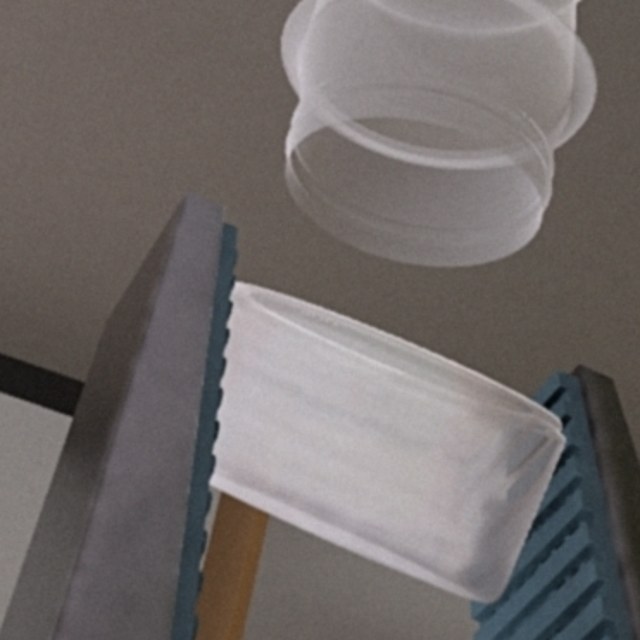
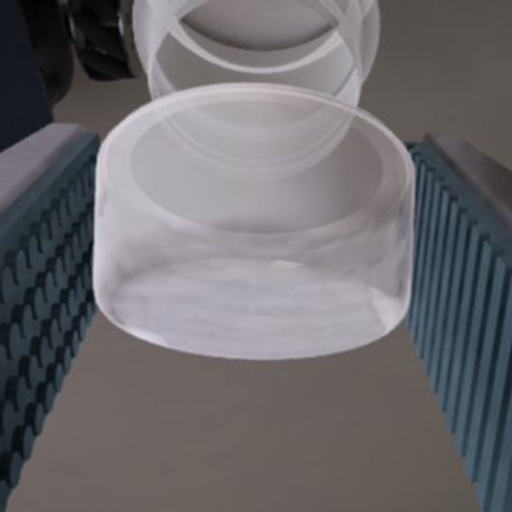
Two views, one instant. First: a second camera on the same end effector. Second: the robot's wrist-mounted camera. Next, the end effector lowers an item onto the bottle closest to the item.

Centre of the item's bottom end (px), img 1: (387,352)
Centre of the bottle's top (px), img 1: (415,176)
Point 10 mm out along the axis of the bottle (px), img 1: (402,245)
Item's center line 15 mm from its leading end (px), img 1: (339,482)
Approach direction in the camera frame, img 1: [0.23, -0.74, 0.63]
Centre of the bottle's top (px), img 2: (255,85)
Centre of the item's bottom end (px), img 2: (257,177)
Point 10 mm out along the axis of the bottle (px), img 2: (254,120)
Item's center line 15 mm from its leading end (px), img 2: (253,278)
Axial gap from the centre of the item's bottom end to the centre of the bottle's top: 24.2 mm
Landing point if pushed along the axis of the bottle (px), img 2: (258,84)
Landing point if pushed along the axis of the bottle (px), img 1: (418,177)
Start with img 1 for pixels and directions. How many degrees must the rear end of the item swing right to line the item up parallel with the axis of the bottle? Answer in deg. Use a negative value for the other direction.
+10.3
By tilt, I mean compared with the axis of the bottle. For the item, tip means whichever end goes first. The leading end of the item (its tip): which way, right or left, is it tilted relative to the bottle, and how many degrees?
Right, 10.3°
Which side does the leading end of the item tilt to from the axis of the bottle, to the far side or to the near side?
Near side
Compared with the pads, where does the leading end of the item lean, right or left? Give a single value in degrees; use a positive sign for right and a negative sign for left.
+1.1
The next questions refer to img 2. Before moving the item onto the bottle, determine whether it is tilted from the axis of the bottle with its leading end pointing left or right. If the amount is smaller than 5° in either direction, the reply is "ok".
ok
